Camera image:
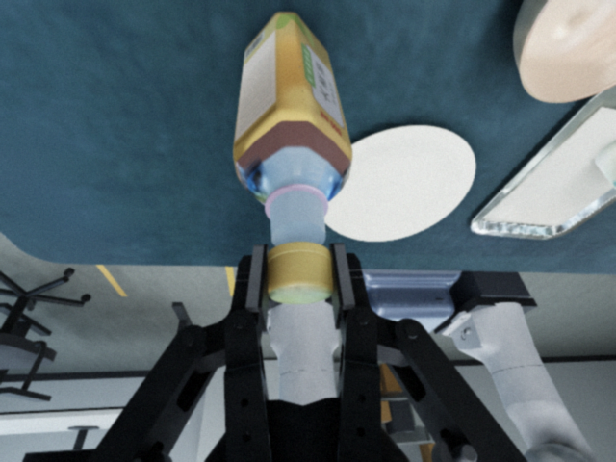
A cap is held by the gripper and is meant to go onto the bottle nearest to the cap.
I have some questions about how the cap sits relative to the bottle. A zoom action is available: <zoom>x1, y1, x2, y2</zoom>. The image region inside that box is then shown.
<zoom>240, 200, 350, 310</zoom>
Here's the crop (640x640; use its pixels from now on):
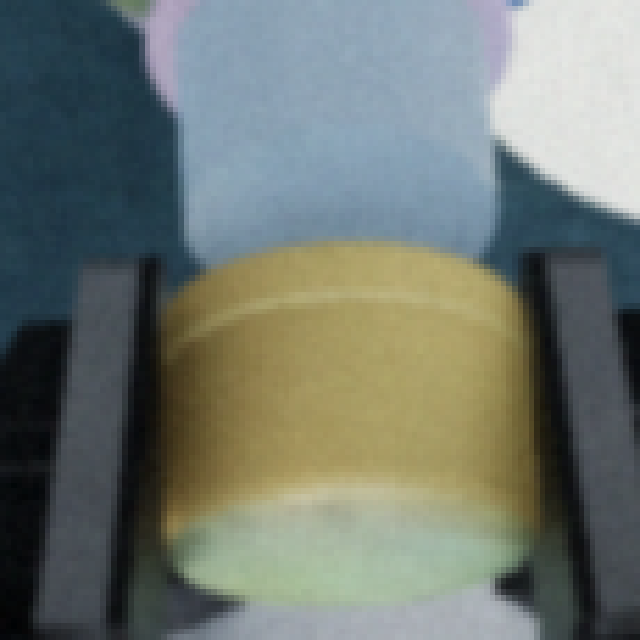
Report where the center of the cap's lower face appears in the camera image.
[342, 324]
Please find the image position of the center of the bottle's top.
[341, 223]
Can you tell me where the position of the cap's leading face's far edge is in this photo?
[347, 395]
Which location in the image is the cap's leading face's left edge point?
[161, 331]
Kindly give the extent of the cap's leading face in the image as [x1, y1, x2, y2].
[161, 239, 523, 395]
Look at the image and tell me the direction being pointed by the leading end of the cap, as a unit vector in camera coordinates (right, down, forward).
[-0.05, -0.87, 0.50]
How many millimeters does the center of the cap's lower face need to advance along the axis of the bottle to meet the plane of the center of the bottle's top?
4.2 mm
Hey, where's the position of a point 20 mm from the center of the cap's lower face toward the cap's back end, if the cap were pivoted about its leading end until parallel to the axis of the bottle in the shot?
[353, 532]
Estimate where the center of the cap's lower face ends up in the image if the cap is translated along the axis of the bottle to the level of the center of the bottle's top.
[340, 285]
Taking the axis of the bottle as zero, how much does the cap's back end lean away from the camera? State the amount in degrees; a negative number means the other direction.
+8
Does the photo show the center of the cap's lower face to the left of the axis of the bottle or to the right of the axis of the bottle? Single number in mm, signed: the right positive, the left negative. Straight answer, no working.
-0.3
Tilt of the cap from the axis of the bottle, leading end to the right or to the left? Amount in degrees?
Right, 1°
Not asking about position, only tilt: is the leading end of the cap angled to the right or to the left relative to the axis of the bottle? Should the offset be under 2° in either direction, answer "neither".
neither
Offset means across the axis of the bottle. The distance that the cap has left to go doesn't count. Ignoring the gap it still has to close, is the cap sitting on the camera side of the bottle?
No
